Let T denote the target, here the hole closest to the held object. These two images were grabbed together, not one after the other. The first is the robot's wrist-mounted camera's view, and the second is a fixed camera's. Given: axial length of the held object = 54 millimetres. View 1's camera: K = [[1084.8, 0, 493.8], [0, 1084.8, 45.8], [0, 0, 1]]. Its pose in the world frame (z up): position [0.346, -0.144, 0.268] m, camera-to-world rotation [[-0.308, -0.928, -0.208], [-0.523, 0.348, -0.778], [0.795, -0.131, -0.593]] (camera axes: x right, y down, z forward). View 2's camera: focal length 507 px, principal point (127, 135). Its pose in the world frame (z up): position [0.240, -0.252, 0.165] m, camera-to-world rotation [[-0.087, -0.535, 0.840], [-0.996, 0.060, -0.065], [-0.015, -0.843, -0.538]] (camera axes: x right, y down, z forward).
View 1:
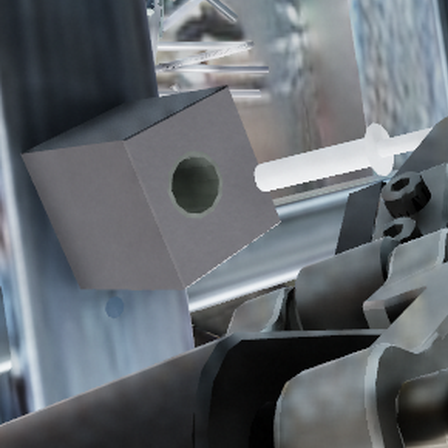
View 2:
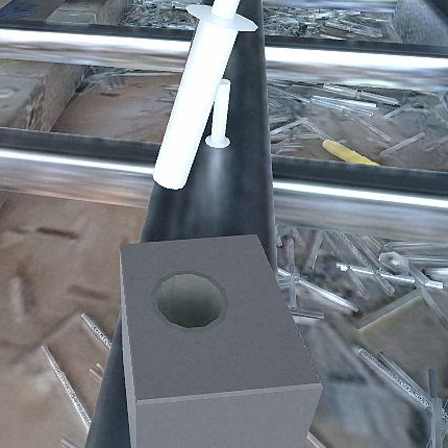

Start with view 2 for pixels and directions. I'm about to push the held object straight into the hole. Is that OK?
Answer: No. Swing the held object's tail end 13.3° left and 5.1° toward the camera, pivoting on its leading end. Move the held object 4 mm right and 1 mm toward the camera. Then guide it straight in.
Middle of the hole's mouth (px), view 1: (195, 184)
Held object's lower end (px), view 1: (263, 177)
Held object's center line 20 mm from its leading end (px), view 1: (358, 154)
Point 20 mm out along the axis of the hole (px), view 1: (265, 178)
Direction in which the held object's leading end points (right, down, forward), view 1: [-0.89, 0.25, 0.39]
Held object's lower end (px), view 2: (168, 179)
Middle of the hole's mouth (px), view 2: (189, 299)
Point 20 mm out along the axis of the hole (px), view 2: (196, 207)
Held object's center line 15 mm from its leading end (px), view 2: (199, 84)
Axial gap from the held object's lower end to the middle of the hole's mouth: 24 mm
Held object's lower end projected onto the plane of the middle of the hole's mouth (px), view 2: (164, 293)
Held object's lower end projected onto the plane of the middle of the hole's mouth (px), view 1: (177, 185)

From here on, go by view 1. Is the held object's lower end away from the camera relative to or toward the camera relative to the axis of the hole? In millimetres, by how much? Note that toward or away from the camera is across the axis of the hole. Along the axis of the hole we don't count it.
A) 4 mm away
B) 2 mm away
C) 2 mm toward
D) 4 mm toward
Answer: D

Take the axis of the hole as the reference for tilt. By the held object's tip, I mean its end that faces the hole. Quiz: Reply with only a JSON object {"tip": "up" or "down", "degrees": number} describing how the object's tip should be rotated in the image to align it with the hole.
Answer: {"tip": "up", "degrees": 7.2}
